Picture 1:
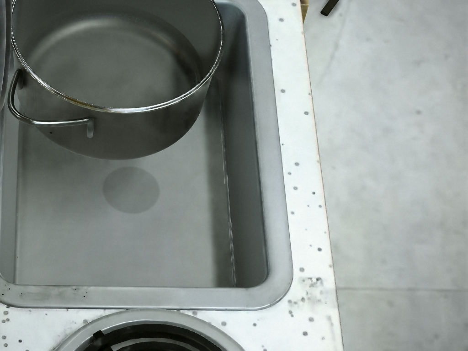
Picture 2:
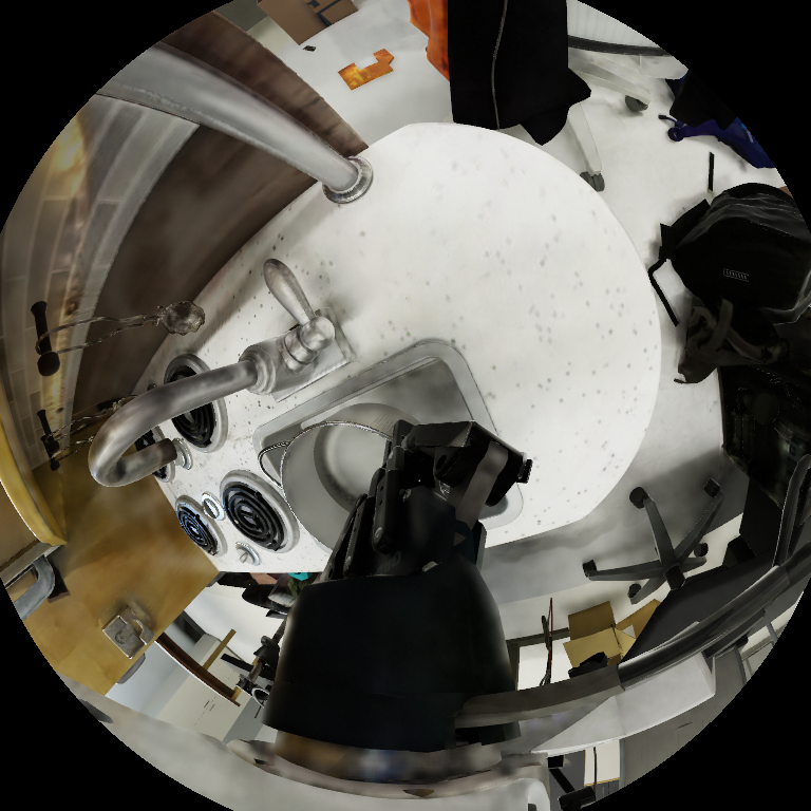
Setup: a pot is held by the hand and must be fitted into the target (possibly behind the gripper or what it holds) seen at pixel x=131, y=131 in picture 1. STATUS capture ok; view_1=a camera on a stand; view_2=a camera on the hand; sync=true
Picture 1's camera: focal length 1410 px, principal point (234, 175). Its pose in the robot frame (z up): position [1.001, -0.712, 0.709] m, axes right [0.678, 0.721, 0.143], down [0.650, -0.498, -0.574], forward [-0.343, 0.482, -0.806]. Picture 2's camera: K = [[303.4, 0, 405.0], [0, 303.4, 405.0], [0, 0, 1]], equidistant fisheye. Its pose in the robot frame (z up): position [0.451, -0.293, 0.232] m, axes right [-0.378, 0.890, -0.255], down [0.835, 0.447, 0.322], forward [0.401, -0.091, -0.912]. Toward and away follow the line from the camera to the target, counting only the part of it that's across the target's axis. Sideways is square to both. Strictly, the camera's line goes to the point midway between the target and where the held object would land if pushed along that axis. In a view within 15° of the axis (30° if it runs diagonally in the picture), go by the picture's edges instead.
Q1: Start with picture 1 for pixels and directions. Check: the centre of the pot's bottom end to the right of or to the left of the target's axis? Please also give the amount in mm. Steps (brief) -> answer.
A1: Leading end at (109, 91), target at (131, 131)
Gap along the axis ≈ 8.9 mm
Pushed straight in, it lands at (108, 99)
Its miss has a component of 26.0 px left
Scale that way ≈ 1.59 px/mm
Offset = 26.0 / 1.59 = 16.4 mm
So: Left, 16.4 mm

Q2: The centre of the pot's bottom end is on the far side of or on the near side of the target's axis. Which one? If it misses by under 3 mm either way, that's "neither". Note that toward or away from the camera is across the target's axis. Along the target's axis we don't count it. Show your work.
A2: Picture 1: leading end at (109, 91), target at (131, 131)
Picture 2: leading end at (380, 462), target at (369, 477)
Let g be the gap along the axis, d the offset away from picture 1's camera, and s the offset to the right in picture 1
s ≈ -16.3 mm
In picture 1 it looks 23.0 mm out along the axis: 0.61 g + 0.8 d + 0.01 s = 23.0
In picture 2 it looks -15.9 mm out along the axis: 0.63 g - 0.61 d + 0.48 s = -15.9
Solving: g = 8.8 mm, d = 22.3 mm
So: Far side
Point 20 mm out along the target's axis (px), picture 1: (133, 111)
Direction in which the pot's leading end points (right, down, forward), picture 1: [-0.15, 0.58, 0.80]
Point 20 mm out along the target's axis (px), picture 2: (362, 488)
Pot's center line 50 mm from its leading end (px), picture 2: (359, 495)
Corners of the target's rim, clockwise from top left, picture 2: (256, 440), (441, 350), (511, 511), (328, 549)
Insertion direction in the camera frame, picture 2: [0.25, -0.32, 0.91]
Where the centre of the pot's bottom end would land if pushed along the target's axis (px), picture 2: (384, 458)

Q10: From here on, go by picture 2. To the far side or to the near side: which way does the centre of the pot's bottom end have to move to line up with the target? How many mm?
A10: Far side, 27.7 mm
